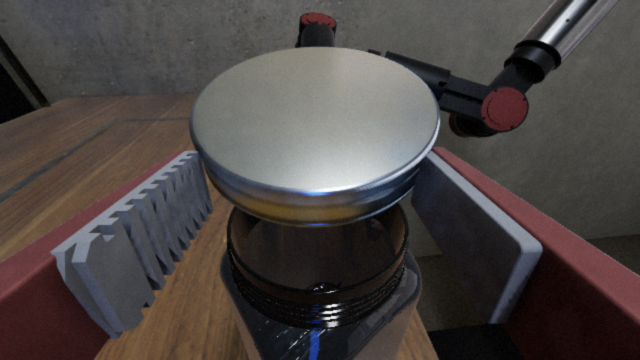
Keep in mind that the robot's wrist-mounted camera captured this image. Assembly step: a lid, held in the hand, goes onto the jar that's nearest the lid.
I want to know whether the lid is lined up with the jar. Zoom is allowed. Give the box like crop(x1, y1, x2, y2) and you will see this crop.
crop(140, 10, 490, 360)
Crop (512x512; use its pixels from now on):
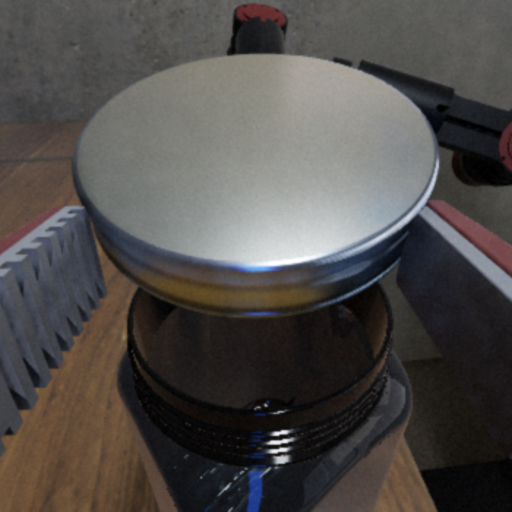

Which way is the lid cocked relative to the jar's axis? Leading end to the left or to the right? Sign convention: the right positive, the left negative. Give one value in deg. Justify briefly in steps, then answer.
Leading end at [259, 180]
10 mm back along its center line: [258, 148]
If it were straight, that would be at [259, 143]
The difference has a component of 0.7 px to the left
At about 4.06 px/mm, that's 0.7 / 4.06 = 0.2 mm
Its rear end leans asin(0.2 / 10) = 1° that way, so its leading end points to the right
Answer: 1

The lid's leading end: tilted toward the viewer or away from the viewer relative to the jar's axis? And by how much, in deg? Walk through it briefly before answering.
If it were straight, the lid would be seen about 67° from end-on
It's seen about 50° from end-on
Its rear end leans 67 - 50 = 17° toward the viewer, so its leading end points away from the viewer
Answer: away, 17 degrees

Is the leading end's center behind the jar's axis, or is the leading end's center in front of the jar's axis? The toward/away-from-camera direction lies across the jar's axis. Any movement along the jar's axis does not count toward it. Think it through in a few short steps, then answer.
Leading end at [259, 180], jar at [260, 296]
Gap along the axis ≈ 33.5 mm
Pushed straight on, it lands at [260, 280]
Its miss has a component of 15.8 px away from the viewer
Scale that way ≈ 2.1 px/mm
Offset = 15.8 / 2.1 = 7.5 mm
Answer: behind
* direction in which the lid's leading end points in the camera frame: [0.02, 0.64, 0.77]
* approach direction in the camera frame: [0.00, 0.83, 0.55]
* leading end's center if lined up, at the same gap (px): [259, 193]
